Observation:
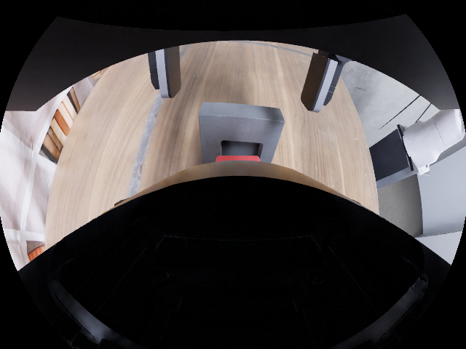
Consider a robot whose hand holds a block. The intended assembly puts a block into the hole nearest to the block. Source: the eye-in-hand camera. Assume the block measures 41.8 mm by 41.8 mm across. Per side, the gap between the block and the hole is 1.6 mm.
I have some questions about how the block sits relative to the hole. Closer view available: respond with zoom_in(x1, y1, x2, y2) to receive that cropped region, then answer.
zoom_in(180, 130, 280, 230)
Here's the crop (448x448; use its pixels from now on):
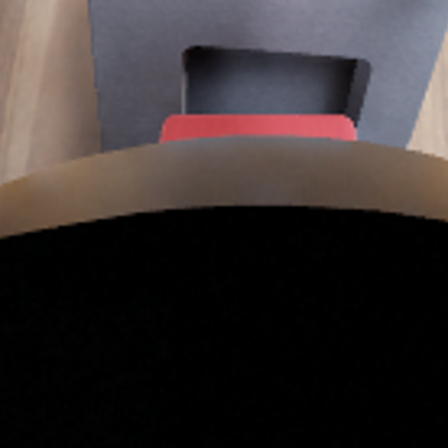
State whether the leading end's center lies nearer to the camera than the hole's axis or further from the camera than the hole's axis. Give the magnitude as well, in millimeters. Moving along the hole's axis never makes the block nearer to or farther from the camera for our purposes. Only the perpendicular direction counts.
0.3 mm nearer
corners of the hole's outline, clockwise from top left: (182, 45), (374, 59), (342, 183), (180, 172)
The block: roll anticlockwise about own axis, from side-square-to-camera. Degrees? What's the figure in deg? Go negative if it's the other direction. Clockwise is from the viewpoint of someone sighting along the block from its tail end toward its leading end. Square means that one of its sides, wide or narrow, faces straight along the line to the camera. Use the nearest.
-1
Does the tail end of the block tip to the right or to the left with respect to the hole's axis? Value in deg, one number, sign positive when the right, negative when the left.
1
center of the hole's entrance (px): (270, 120)
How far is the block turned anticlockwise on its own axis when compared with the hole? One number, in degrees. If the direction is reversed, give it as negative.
5
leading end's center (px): (258, 179)
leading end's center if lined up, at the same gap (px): (270, 179)
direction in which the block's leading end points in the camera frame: [0.02, -0.71, 0.71]
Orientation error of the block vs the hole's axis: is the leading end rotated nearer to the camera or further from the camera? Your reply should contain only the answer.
further
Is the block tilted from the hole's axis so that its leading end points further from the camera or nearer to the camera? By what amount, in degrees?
6 deg further
